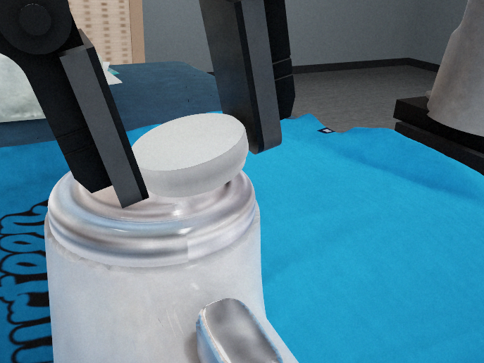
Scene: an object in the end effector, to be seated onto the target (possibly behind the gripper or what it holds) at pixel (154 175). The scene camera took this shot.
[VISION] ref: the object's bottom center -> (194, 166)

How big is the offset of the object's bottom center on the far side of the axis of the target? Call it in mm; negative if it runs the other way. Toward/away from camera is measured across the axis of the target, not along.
-5
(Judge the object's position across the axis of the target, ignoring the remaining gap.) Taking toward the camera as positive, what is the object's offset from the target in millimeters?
5 mm
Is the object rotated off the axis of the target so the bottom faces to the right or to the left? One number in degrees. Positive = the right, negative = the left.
14.0
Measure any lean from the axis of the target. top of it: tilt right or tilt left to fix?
right
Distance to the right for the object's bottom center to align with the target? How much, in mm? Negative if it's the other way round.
-11
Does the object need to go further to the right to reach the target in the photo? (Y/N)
N
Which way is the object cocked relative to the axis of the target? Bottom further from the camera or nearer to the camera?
Further
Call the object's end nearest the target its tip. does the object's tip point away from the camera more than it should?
yes
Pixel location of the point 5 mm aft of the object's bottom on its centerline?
(189, 150)
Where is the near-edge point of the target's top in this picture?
(151, 213)
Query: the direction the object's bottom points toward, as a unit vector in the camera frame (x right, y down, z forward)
[0.21, 0.84, 0.50]
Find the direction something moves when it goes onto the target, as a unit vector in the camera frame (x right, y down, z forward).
[-0.02, 0.90, 0.42]
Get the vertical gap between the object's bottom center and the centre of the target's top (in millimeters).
5 mm
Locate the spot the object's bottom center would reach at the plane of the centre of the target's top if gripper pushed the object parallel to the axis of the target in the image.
(194, 182)
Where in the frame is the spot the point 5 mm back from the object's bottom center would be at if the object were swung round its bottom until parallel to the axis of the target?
(194, 149)
